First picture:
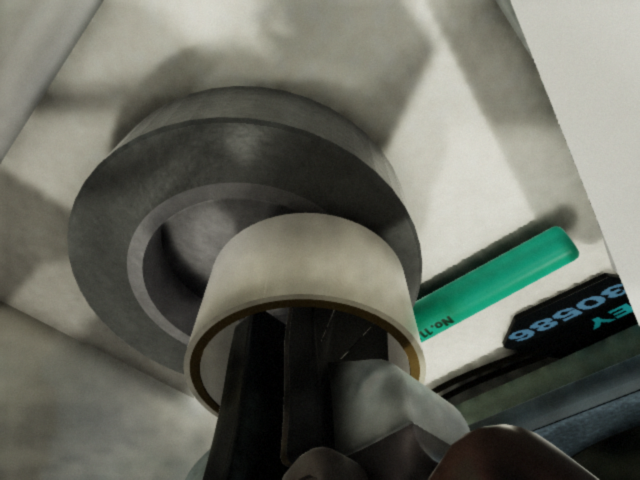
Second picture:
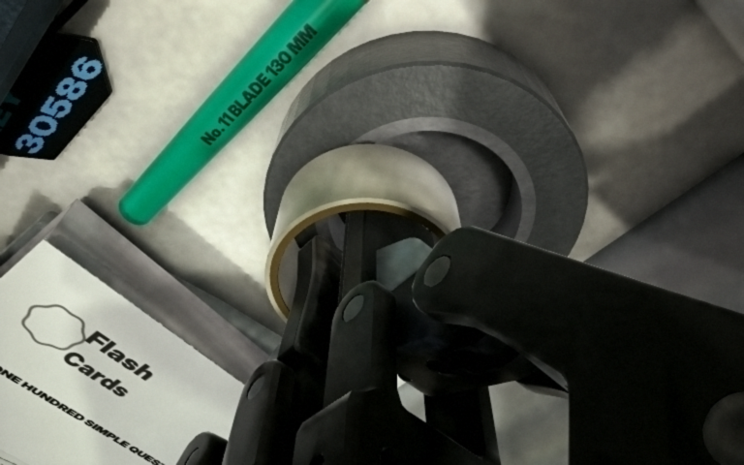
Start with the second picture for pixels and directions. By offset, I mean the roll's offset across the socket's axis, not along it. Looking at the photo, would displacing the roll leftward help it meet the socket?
No
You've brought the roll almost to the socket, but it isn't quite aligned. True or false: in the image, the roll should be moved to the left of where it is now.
False
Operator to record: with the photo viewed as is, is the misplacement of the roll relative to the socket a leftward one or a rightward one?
Leftward
